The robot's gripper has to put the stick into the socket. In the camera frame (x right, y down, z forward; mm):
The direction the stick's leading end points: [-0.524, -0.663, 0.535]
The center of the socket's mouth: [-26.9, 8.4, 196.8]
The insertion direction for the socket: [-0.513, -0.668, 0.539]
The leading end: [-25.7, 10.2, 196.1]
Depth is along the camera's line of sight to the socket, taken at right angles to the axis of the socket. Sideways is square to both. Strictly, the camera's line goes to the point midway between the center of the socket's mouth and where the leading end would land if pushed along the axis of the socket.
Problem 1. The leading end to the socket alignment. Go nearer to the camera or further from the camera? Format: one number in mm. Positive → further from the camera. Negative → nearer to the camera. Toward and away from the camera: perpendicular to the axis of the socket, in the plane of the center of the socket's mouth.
-0.5

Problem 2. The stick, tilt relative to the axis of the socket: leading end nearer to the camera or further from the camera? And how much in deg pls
0°

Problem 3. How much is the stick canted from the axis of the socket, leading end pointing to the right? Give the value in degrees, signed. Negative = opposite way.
-1
